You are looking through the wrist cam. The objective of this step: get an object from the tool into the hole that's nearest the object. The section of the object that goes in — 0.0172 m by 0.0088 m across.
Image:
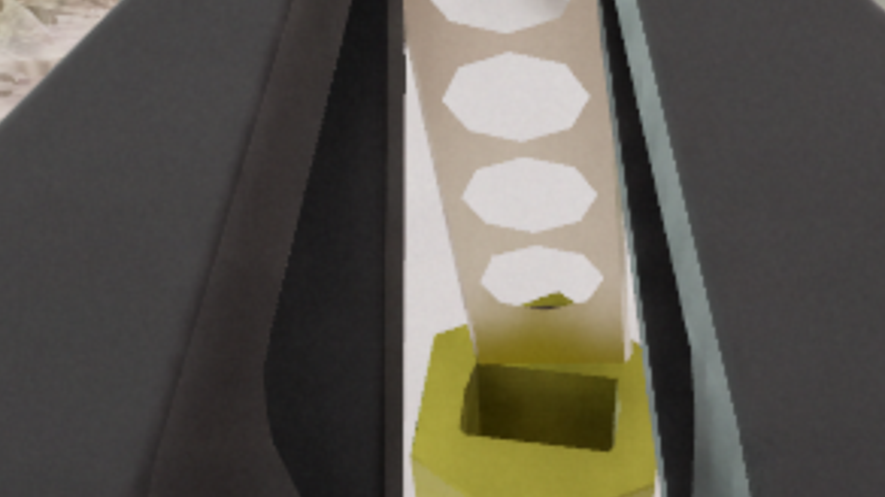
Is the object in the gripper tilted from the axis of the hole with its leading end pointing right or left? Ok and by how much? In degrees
Right, 4°
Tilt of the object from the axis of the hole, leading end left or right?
Right
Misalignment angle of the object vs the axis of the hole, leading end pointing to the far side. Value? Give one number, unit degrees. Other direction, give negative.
0
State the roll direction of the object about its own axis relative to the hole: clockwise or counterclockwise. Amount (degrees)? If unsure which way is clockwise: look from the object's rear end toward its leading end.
Counterclockwise, 6°
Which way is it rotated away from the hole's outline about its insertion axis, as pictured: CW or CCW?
CCW
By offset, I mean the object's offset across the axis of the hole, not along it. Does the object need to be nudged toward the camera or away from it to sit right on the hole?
Toward it
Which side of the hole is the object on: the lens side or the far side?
the far side
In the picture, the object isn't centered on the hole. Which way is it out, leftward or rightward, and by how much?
Rightward, 1.4 mm
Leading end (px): (553, 336)
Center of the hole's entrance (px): (541, 406)
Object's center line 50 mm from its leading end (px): (516, 42)
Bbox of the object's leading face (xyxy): [476, 304, 631, 369]
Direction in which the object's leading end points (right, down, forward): [0.09, 0.57, 0.82]
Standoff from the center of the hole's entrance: 0.0097 m
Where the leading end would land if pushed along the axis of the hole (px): (553, 379)
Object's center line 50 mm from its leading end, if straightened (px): (557, 38)
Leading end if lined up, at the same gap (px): (541, 363)
